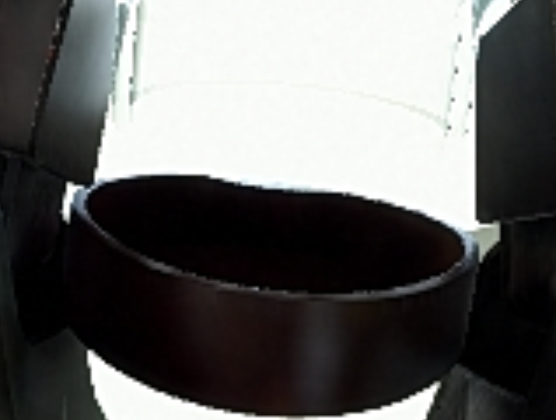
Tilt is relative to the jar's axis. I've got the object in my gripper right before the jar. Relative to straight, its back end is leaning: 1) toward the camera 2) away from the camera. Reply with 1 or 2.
1
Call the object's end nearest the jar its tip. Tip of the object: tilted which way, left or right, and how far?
2° to the right
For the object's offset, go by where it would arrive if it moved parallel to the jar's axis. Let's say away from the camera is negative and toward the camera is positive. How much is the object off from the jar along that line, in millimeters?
+3.0 mm
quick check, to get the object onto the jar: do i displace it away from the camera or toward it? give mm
away from the camera, 3.0 mm
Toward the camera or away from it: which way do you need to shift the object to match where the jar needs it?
Away
